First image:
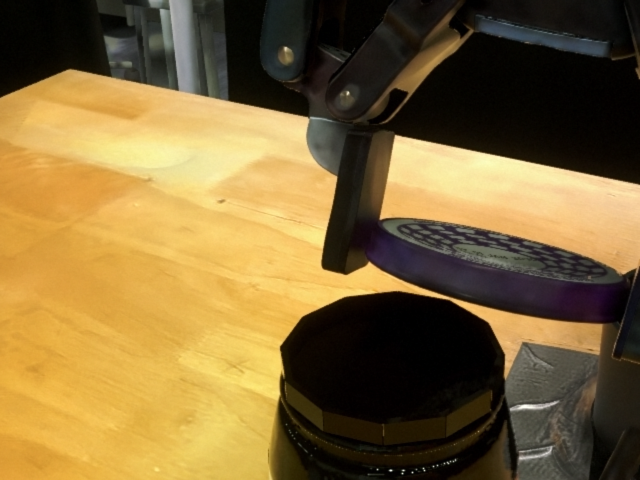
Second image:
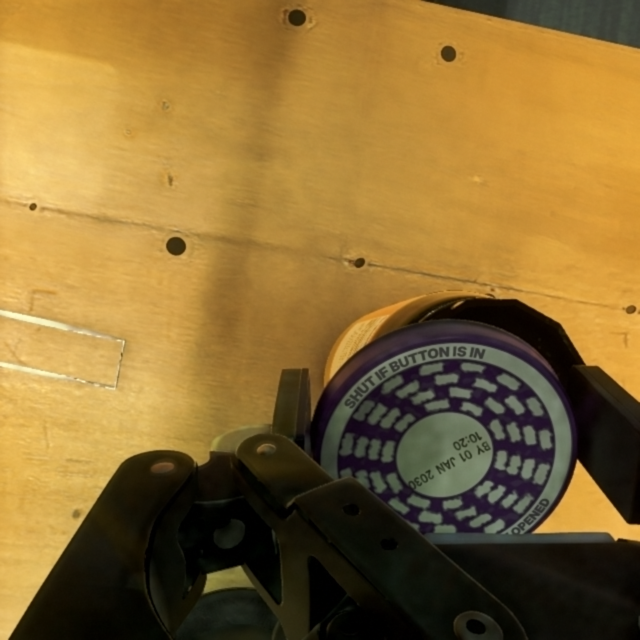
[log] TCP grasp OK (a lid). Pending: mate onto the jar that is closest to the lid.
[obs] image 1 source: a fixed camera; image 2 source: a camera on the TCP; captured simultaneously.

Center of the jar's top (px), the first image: (391, 350)
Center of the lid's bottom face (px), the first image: (492, 282)
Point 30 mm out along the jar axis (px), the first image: (389, 254)
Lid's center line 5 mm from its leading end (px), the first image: (496, 263)
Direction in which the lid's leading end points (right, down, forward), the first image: [-0.20, 0.96, 0.17]
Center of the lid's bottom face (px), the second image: (439, 441)
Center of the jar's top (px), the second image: (496, 397)
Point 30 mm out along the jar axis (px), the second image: (543, 404)
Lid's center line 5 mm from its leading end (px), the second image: (443, 451)
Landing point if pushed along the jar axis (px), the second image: (416, 432)
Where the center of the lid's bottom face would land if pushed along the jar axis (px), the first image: (489, 349)
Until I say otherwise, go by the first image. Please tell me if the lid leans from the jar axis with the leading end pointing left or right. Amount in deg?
Left, 12°
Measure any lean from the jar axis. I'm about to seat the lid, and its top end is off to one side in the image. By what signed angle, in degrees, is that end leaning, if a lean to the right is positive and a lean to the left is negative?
12°
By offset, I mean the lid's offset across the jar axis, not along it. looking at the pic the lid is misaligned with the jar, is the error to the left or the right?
to the right
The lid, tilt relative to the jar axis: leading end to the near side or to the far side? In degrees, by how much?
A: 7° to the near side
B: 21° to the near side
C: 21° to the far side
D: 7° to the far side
B
